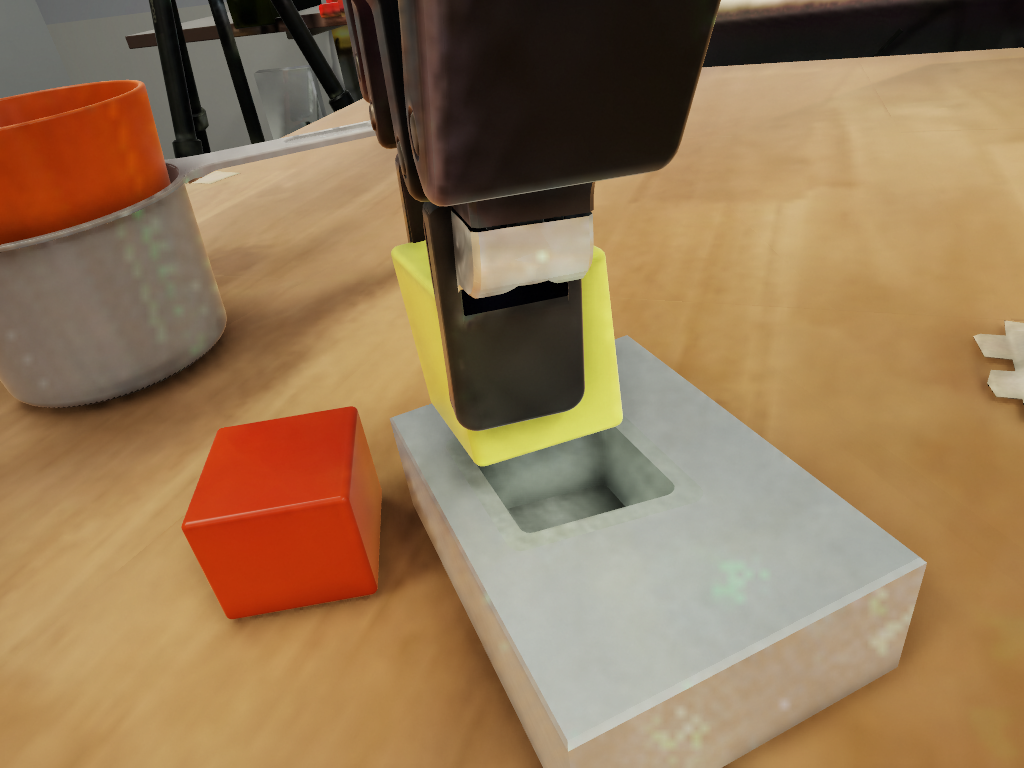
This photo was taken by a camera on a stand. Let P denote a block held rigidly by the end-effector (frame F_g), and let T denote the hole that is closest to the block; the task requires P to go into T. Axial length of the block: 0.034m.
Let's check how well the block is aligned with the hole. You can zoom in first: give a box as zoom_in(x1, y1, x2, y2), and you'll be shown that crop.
zoom_in(380, 210, 840, 670)
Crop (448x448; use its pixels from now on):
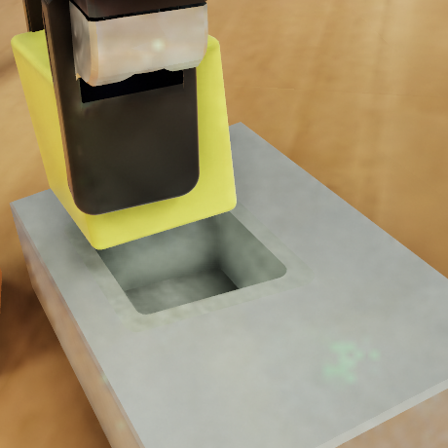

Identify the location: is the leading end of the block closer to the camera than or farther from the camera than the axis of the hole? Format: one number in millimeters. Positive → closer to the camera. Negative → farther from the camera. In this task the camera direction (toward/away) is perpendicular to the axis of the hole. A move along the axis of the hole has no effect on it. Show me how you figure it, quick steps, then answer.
Bottom at (137, 197), hole at (179, 249)
Gap along the axis ≈ 9.4 mm
Pushed straight in, it lands at (143, 234)
Its miss has a component of 20.0 px farther from the camera
Scale that way ≈ 3.12 px/mm
Offset = 20.0 / 3.12 = 6.4 mm
=> -6.4

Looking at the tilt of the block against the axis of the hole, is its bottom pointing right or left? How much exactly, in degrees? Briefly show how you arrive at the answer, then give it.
Bottom at (137, 197)
10 mm back along its center line: (129, 155)
If it were straight, that would be at (131, 156)
The difference has a component of 2.0 px left
At about 5.16 px/mm, that's 2.0 / 5.16 = 0.4 mm
Its top leans asin(0.4 / 10) = 2° that way, so its bottom points right
=> 2 degrees right

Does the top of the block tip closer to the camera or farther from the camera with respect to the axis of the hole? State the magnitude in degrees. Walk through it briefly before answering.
Bottom at (137, 197)
10 mm back along its center line: (129, 155)
If it were straight, that would be at (131, 156)
The difference has a component of 1.1 px farther from the camera
At about 2.74 px/mm, that's 1.1 / 2.74 = 0.4 mm
Its top leans asin(0.4 / 10) = 2° that way, so its bottom points closer to the camera
=> 2 degrees farther
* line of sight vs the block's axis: 57 degrees
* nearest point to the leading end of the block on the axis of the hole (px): (175, 212)
